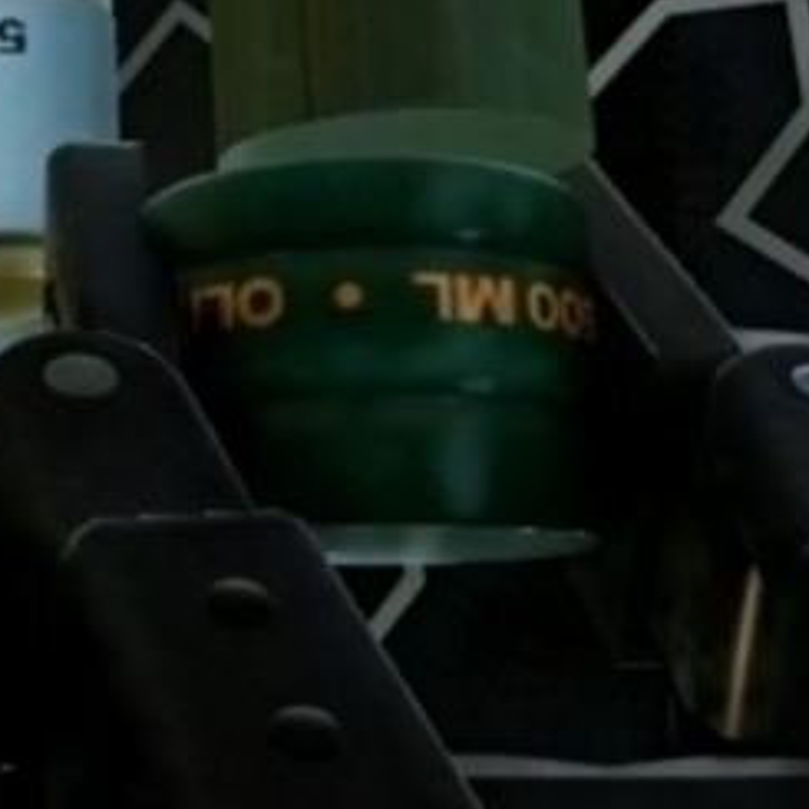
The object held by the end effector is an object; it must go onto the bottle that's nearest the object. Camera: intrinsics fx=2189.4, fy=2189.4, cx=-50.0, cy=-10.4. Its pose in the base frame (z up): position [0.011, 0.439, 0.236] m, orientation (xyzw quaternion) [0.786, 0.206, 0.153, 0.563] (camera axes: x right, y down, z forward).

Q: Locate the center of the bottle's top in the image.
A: [403, 158]

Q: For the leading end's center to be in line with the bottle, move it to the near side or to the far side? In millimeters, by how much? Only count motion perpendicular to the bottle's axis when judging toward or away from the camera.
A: 4.3 mm to the near side

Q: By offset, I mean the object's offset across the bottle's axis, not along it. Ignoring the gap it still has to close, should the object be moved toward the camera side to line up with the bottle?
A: Yes

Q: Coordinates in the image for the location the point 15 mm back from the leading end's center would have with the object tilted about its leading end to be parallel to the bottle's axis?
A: [370, 423]

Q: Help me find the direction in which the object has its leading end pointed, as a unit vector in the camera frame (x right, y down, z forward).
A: [0.01, -0.95, 0.33]

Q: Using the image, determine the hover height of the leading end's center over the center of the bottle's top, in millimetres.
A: 2.2

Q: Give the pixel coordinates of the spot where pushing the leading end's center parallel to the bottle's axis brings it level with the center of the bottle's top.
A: [353, 176]

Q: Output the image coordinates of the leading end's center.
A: [355, 206]

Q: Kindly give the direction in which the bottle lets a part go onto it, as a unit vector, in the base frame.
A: [0.00, 0.00, -1.00]

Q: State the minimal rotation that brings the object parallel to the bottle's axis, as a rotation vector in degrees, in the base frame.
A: [0, 1, 0]

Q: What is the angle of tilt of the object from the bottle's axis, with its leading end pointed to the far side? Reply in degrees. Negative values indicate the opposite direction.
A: 0.6

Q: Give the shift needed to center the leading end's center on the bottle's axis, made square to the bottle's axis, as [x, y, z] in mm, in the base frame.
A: [-0.3, 5.5, 0.0]

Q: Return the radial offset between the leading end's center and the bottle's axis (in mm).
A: 5.5
